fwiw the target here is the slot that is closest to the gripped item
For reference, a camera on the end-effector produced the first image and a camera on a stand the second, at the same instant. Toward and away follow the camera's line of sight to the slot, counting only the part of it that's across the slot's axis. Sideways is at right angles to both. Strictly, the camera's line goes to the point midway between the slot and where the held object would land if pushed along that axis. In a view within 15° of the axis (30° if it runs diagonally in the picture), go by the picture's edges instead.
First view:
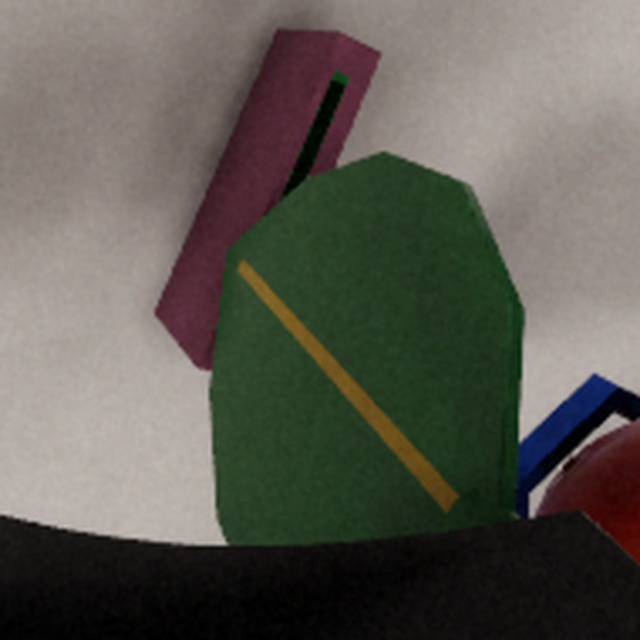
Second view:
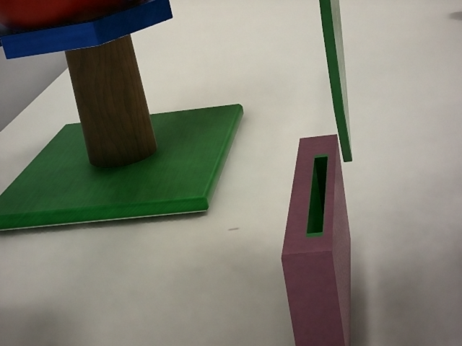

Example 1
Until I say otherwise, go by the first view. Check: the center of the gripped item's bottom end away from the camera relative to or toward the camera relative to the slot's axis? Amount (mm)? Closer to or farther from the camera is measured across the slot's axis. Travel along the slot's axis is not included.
6.1 mm toward
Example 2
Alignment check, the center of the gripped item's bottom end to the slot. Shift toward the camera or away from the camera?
away
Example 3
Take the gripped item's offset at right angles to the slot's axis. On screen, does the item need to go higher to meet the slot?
Yes
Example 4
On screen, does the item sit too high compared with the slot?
No
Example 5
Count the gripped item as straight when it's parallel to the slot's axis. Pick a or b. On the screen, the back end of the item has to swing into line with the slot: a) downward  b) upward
b
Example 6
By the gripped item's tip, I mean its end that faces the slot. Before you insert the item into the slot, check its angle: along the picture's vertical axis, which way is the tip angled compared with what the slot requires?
Up
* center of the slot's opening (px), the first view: (295, 184)
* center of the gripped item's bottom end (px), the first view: (231, 250)
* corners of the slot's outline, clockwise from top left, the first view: (331, 78), (345, 85), (258, 292), (243, 287)
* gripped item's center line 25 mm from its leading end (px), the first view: (263, 286)
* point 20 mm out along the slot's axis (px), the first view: (328, 200)
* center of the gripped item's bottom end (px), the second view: (348, 161)
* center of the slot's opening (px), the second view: (318, 191)
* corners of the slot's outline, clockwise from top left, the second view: (314, 157), (327, 156), (322, 232), (306, 233)
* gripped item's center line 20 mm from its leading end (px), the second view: (341, 104)
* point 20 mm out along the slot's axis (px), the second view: (309, 132)
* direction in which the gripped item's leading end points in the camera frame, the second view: [0.14, 0.94, 0.30]
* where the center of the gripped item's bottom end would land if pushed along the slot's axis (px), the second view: (348, 162)
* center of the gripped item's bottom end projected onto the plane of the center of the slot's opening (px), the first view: (231, 250)
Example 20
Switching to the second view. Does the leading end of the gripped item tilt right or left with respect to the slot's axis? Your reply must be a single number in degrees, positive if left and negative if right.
+1
